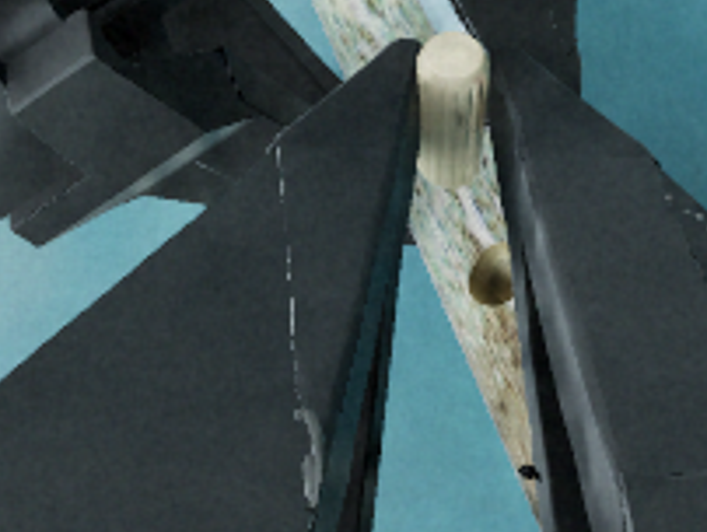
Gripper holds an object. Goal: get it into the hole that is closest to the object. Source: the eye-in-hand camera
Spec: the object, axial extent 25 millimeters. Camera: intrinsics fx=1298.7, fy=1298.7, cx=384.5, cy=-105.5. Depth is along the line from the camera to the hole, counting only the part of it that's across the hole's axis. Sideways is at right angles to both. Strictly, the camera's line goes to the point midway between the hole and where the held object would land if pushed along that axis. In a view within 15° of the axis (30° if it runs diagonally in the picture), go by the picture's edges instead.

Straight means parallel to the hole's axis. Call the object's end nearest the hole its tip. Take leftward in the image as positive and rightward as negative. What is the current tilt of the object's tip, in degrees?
20°

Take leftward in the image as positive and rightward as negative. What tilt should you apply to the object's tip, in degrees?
-20°

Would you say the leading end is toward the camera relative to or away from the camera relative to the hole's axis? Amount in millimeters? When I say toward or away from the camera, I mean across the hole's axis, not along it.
6.1 mm away

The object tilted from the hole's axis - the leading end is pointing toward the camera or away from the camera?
away

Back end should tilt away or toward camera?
away

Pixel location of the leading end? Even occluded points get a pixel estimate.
(449, 167)

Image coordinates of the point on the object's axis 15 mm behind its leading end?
(451, 101)

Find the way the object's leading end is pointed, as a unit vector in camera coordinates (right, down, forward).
[0.02, 0.66, 0.75]

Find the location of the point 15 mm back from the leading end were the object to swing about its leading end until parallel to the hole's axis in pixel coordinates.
(392, 104)

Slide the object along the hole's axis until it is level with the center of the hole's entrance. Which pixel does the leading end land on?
(495, 219)

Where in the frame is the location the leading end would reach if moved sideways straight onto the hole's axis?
(449, 223)
